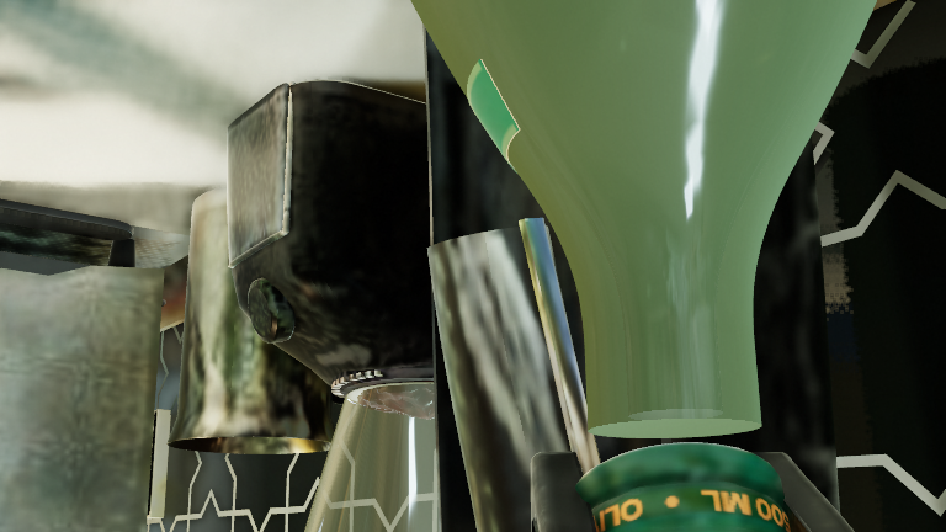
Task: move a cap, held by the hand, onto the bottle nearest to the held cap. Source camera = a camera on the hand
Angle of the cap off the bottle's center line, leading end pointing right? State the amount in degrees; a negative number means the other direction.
-4
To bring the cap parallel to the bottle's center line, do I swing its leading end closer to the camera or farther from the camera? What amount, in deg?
22° closer
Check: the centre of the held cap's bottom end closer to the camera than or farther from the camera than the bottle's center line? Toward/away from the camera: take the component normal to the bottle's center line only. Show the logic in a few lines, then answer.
Leading end at (673, 487), bottle at (673, 429)
Gap along the axis ≈ 8.2 mm
Pushed straight on, it lands at (670, 433)
Its miss has a component of 3.7 px farther from the camera
Scale that way ≈ 0.74 px/mm
Offset = 3.7 / 0.74 = 5.0 mm
Answer: Farther
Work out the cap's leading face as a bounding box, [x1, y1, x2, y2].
[570, 437, 779, 530]
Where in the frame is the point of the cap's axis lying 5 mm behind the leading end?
(678, 518)
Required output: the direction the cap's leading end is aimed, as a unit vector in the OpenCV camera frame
[-0.01, -0.79, 0.62]
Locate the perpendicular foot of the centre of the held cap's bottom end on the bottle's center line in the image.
(677, 485)
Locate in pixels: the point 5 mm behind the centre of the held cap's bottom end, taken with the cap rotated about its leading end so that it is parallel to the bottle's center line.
(675, 521)
